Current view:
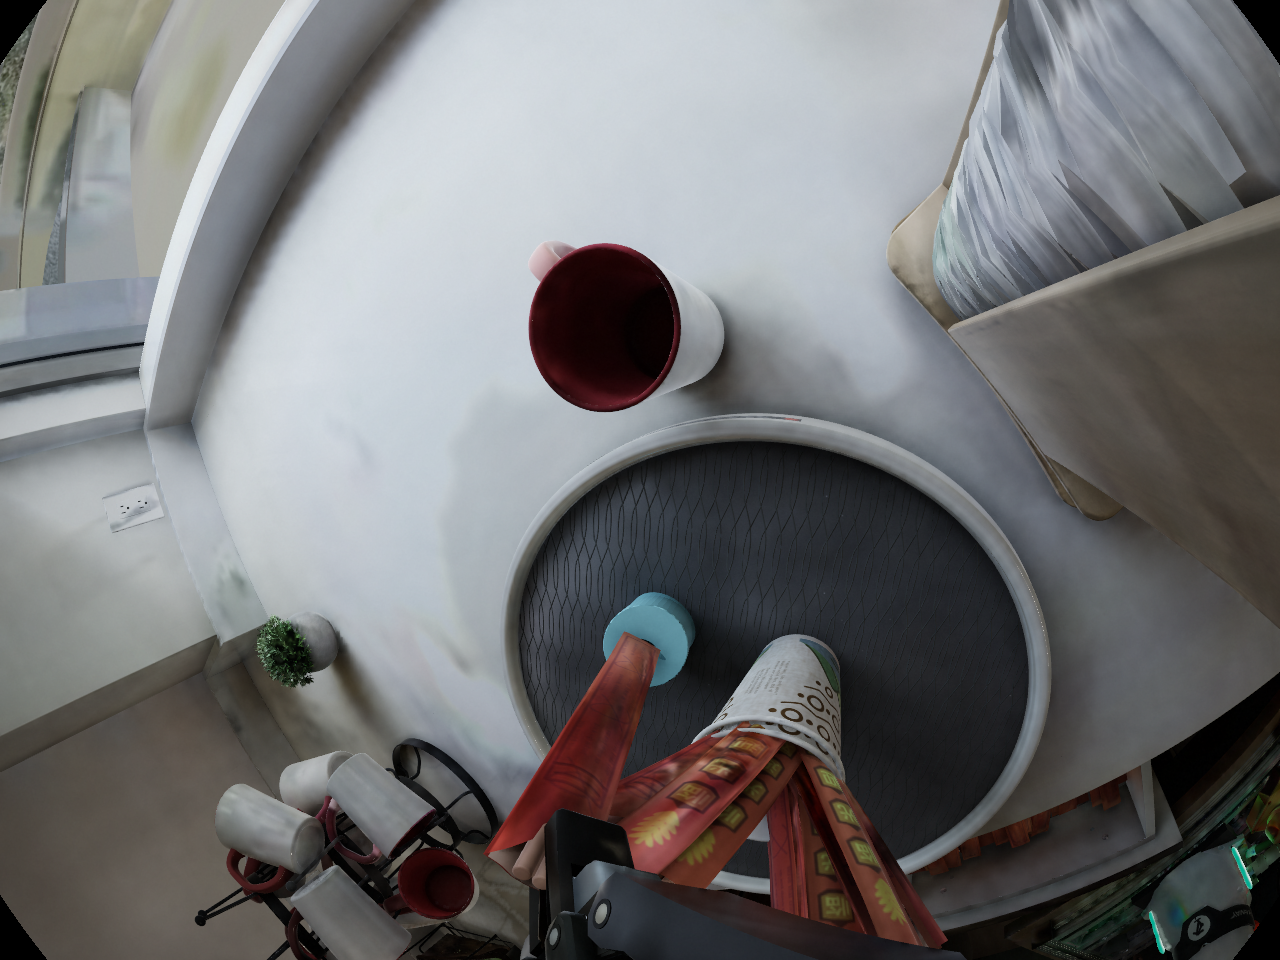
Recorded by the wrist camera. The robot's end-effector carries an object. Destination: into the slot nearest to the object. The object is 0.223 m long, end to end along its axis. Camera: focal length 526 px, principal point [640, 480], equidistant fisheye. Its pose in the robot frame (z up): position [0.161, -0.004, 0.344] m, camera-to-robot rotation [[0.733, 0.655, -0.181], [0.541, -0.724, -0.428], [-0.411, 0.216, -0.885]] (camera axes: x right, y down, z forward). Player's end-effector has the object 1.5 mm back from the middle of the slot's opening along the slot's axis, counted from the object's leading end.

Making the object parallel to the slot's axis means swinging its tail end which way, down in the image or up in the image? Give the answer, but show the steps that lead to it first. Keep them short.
Leading end at [642, 640]
50 mm back along its center line: [631, 665]
If it were straight, that would be at [629, 658]
The difference has a component of 7.1 px down in the image
At about 1.8 px/mm, that's 7.1 / 1.8 = 3.9 mm
Its tail end leans asin(3.9 / 50) = 4° that way, so its leading end points up in the image
So: up
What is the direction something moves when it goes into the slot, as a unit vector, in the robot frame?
[0.00, -0.42, -0.91]
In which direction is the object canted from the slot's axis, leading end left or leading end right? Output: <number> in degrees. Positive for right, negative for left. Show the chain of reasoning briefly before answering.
Leading end at [642, 640]
50 mm back along its center line: [631, 665]
If it were straight, that would be at [629, 658]
The difference has a component of 2.3 px right
At about 1.86 px/mm, that's 2.3 / 1.86 = 1.2 mm
Its tail end leans asin(1.2 / 50) = 1° that way, so its leading end points left
So: -1
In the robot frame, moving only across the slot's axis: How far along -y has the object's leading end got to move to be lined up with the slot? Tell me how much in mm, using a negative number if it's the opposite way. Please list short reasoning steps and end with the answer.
Move right ≈ 1.4 mm, along [0.74, 0.61, -0.28]
Move down in the image ≈ 4.5 mm, along [0.67, -0.67, 0.31]
y: 1.4 × 0.61 + 4.5 × -0.67 = -2.2 mm
So: +2.2
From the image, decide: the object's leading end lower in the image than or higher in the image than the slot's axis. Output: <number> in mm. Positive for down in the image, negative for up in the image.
-4.5
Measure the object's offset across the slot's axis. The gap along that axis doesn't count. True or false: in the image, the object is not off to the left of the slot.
False
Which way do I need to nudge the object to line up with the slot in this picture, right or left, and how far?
Right, 1.4 mm
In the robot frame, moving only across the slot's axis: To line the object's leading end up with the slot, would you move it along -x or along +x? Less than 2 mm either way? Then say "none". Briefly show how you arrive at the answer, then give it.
Move right ≈ 1.4 mm, along [0.74, 0.61, -0.28]
Move down in the image ≈ 4.5 mm, along [0.67, -0.67, 0.31]
x: 1.4 × 0.74 + 4.5 × 0.67 = 4.1 mm
So: +x
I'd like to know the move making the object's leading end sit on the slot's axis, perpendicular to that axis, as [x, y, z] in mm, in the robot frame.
[4.0, -2.2, 1.0]
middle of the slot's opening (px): [645, 646]
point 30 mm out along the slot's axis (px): [637, 657]
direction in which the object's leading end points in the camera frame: [0.12, 0.03, 0.99]
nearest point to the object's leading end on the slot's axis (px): [644, 647]
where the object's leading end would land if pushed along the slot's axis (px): [643, 639]
